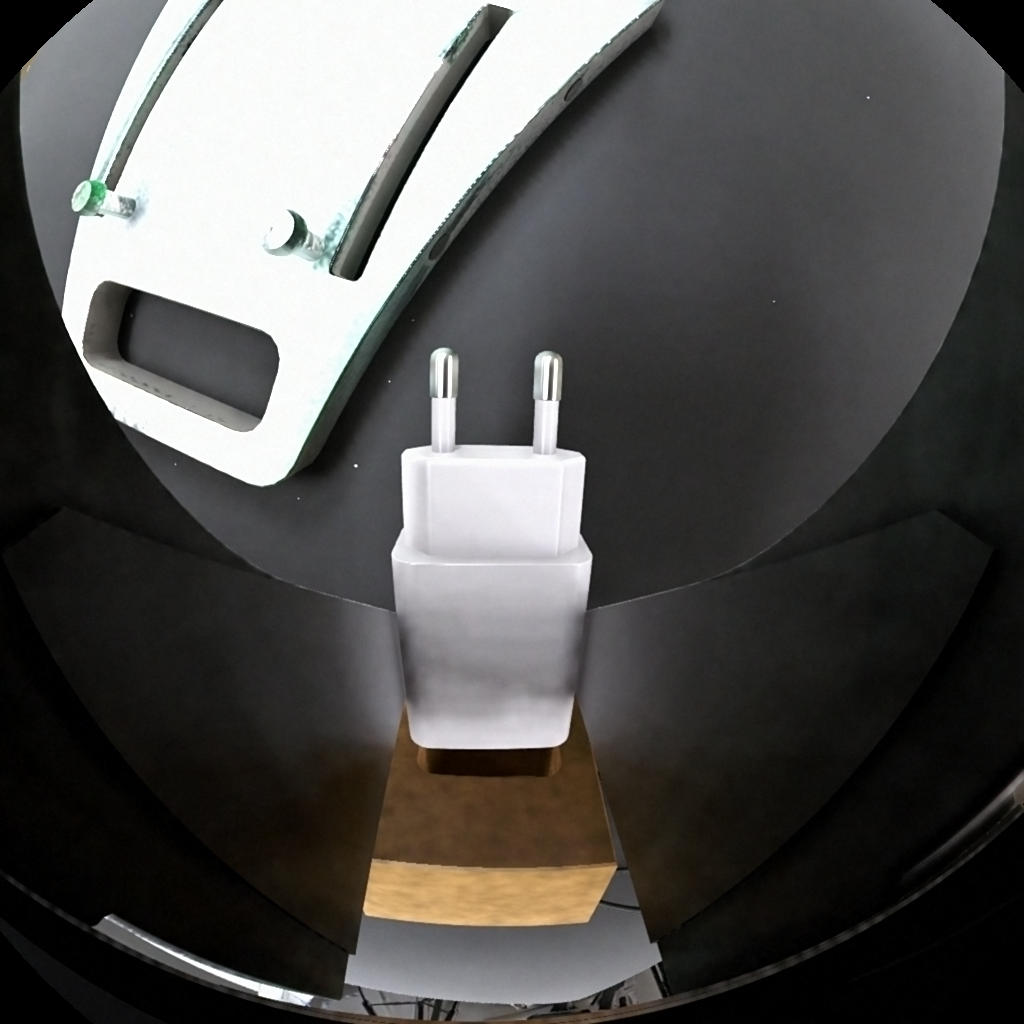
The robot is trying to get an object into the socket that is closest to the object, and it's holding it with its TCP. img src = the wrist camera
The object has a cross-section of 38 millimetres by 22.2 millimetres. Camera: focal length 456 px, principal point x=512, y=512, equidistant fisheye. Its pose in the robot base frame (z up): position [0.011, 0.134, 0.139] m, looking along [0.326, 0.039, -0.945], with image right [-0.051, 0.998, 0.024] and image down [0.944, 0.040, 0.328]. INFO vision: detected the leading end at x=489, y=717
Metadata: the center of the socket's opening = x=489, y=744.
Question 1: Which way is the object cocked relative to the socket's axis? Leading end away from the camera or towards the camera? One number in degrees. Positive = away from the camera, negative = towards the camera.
-1
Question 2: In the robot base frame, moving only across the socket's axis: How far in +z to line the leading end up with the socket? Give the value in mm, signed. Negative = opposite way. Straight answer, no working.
-6.4
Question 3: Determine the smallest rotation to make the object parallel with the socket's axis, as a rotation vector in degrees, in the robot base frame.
[0, 1, -1]
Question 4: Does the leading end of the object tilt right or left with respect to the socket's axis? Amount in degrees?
right, 1°
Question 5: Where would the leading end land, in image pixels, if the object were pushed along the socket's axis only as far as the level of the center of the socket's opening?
x=487, y=761
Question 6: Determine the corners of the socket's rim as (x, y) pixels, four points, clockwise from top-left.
x=425, y=713, x=554, y=717, x=563, y=776, x=414, y=772
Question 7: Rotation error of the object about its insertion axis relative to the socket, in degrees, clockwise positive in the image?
-2
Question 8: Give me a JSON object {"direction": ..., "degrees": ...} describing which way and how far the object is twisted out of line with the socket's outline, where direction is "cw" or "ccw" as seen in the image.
{"direction": "ccw", "degrees": 2}
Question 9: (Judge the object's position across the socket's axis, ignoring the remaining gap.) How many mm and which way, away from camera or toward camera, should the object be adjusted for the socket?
6.4 mm away from the camera.
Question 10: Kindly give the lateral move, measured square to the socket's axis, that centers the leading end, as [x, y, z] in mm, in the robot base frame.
[0.0, 0.4, -6.4]
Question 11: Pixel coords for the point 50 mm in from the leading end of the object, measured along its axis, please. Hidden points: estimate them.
x=492, y=529
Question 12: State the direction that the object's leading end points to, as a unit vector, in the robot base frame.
[1.00, 0.01, 0.01]
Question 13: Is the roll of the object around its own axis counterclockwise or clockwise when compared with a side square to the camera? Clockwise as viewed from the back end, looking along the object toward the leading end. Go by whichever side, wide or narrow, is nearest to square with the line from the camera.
counterclockwise
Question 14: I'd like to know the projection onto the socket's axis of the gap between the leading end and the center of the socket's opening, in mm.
18.0 mm
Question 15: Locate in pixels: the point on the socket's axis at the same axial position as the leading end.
x=491, y=700
